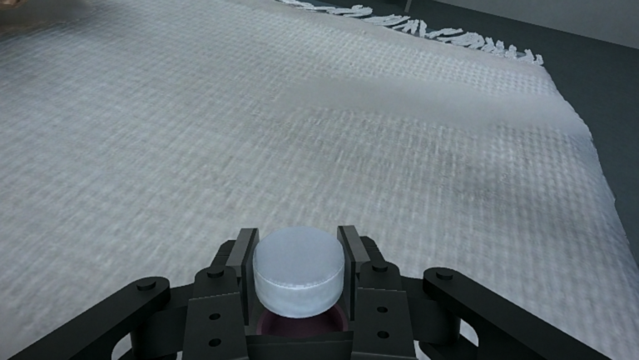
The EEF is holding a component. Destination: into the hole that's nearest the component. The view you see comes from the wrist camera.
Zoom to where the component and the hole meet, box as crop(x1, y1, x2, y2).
crop(160, 160, 360, 360)
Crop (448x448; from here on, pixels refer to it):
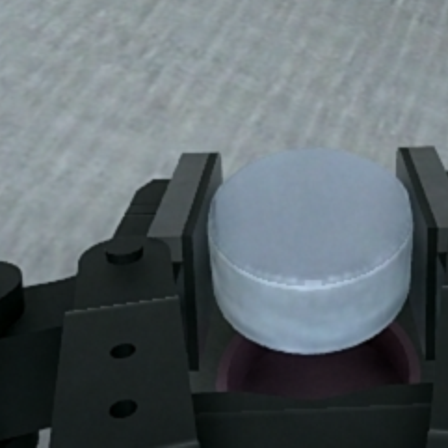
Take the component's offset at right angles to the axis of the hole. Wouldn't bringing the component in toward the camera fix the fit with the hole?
No
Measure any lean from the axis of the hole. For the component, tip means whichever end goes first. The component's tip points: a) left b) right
a
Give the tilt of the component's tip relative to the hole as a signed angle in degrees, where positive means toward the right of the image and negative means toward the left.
-2°
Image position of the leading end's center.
[312, 278]
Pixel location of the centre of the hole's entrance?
[318, 371]
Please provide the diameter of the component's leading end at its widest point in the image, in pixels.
196 px
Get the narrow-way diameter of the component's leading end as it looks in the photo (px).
146 px
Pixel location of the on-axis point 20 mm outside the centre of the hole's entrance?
[314, 297]
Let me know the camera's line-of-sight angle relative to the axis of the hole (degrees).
40°
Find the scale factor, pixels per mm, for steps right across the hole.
5.1
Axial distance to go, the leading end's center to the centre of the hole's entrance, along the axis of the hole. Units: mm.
27 mm
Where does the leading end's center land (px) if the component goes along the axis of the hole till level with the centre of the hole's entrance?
[318, 382]
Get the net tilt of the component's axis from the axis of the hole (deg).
2°
